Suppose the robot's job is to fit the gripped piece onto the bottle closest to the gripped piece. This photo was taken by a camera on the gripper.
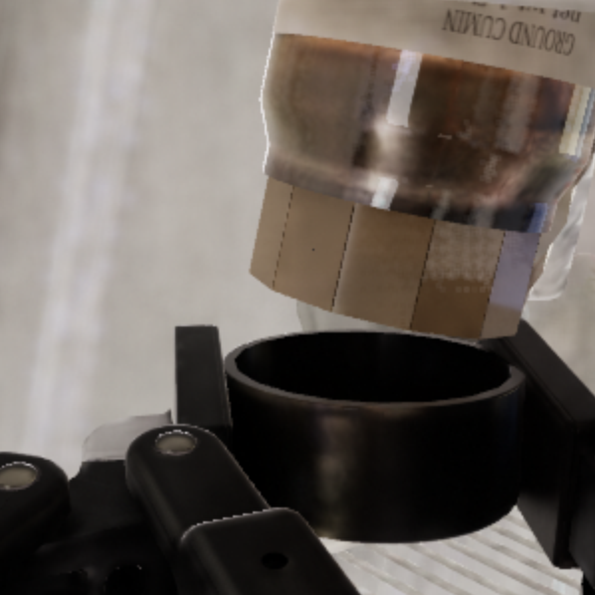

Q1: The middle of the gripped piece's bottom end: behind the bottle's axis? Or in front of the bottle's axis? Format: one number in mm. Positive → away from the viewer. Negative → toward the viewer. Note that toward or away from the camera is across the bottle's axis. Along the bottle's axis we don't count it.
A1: +2.6
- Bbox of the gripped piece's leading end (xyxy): [222, 328, 524, 407]
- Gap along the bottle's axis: 10.2 mm
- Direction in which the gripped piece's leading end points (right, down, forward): [-0.01, -0.99, -0.15]
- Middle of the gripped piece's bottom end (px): [370, 362]
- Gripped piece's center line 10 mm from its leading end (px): [368, 427]
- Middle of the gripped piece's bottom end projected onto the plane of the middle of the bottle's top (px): [384, 296]
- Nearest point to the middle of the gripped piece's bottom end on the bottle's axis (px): [366, 366]
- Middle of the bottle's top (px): [381, 298]

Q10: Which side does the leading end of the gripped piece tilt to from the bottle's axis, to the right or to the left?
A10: Left
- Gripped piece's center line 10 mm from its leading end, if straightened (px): [356, 426]
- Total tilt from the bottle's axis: 11 degrees
